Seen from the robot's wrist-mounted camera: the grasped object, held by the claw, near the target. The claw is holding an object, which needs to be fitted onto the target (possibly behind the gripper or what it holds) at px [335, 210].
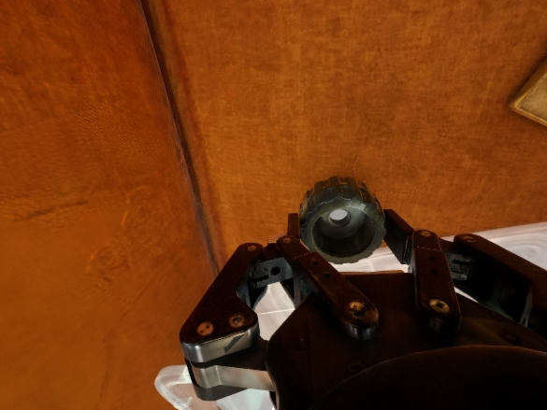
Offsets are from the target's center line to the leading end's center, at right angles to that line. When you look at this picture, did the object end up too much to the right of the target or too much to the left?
right
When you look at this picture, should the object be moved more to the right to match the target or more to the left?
left
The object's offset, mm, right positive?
2 mm
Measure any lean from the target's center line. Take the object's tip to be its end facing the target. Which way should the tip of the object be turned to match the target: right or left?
Right
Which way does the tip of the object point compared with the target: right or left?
Left
